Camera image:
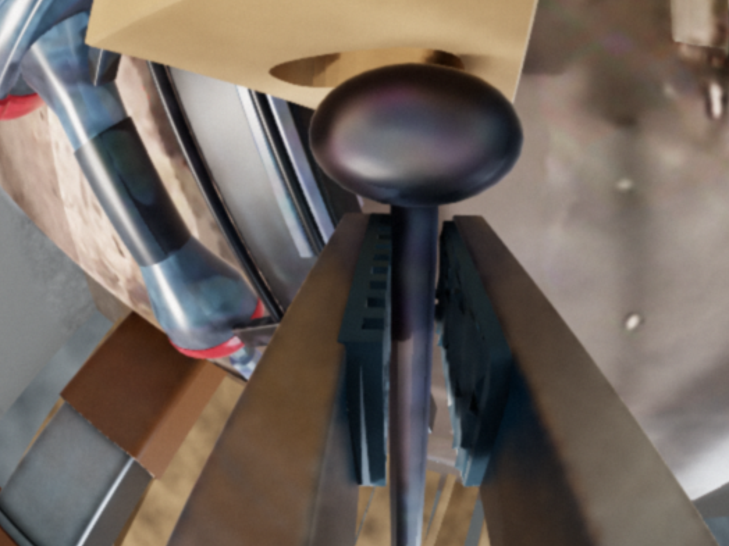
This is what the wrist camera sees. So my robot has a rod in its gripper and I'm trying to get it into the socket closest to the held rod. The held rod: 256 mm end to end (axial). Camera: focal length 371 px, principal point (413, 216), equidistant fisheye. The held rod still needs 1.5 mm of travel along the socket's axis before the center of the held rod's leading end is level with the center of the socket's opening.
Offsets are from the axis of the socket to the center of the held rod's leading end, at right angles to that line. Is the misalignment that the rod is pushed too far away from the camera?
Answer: No

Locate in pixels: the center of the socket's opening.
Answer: (365, 70)

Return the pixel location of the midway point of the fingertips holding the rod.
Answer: (412, 272)

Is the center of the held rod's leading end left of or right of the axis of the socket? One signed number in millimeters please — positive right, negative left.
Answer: 10.1

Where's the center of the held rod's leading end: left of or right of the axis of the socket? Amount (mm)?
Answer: right, 10.1 mm

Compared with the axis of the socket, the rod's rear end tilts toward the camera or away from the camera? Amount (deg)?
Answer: 0°

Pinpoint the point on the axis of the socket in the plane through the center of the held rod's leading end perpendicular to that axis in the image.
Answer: (365, 77)

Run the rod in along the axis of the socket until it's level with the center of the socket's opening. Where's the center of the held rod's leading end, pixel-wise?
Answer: (416, 61)

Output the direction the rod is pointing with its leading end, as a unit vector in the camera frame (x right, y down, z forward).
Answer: [0.03, -0.99, -0.12]

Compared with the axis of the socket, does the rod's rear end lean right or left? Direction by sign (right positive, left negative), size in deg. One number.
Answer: -1

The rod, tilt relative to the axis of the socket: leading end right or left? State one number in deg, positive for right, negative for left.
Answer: 1
